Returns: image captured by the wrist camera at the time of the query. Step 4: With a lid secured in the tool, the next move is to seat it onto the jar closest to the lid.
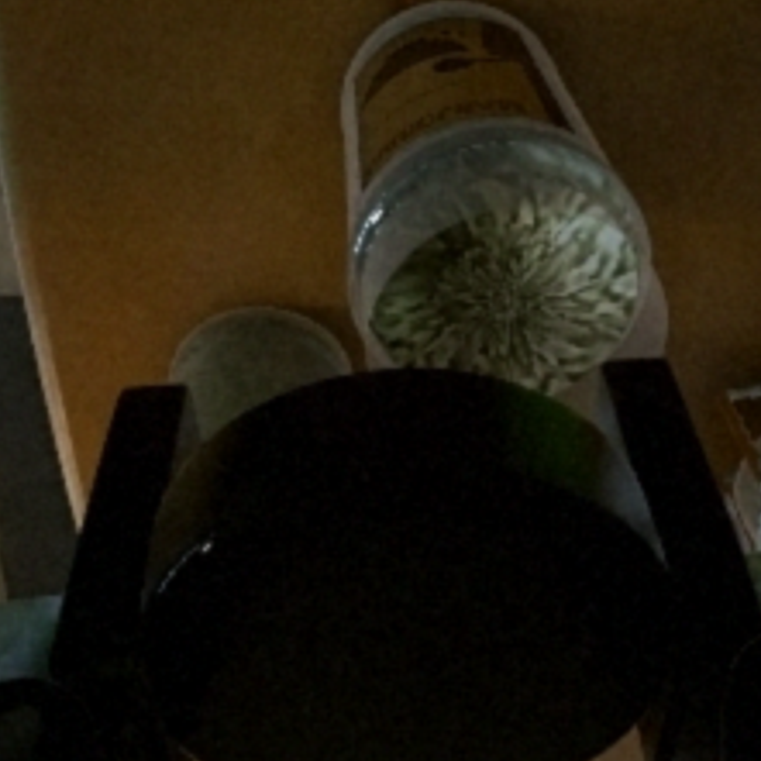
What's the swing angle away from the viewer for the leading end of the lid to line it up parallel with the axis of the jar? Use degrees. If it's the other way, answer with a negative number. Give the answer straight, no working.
-1

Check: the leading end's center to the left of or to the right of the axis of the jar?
Left

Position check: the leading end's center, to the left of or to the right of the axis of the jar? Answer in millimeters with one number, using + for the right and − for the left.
-16.4

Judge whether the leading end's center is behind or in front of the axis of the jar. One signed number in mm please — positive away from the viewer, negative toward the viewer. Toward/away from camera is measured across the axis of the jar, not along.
-10.5

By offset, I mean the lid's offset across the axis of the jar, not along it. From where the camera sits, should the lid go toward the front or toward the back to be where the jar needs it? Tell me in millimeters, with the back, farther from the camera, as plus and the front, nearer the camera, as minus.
+10.5 mm
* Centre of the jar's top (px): (506, 299)
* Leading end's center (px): (402, 573)
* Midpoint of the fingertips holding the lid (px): (398, 432)
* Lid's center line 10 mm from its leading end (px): (410, 660)
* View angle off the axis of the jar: 33 degrees
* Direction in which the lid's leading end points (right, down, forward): [-0.07, -0.59, 0.80]
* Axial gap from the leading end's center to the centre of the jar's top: 56.4 mm
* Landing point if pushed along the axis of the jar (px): (375, 256)
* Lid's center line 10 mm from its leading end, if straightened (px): (410, 661)
